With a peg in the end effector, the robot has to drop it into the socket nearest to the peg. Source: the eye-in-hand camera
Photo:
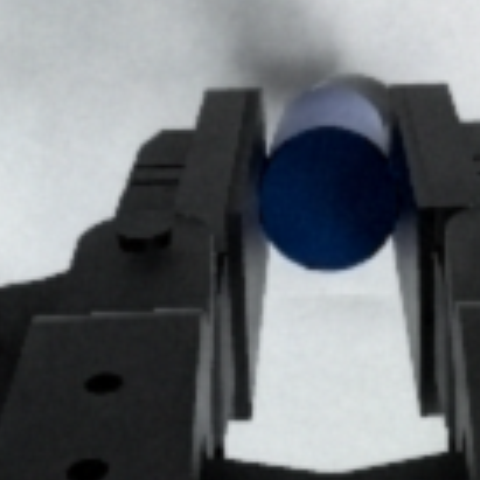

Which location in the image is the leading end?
(330, 139)
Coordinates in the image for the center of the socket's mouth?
(352, 124)
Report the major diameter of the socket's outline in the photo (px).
109
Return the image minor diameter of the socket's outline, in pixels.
96
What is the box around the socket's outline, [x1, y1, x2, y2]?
[298, 75, 407, 172]
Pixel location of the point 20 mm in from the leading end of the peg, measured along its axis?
(329, 160)
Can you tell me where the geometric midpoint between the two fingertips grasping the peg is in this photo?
(329, 185)
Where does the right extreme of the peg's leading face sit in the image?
(383, 151)
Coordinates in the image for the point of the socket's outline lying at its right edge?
(406, 135)
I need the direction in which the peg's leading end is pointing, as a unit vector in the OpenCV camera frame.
[0.01, 0.03, 1.00]
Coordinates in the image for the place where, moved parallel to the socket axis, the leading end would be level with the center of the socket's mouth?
(336, 114)
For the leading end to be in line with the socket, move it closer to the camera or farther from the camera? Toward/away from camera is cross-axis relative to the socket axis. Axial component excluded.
Farther
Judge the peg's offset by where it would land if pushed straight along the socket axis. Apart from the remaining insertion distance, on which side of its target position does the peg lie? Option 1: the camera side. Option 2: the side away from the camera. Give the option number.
1
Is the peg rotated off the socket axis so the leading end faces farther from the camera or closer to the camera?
Farther
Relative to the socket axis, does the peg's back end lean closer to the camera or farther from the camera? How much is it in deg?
22° closer
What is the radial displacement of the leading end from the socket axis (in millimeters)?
3.0
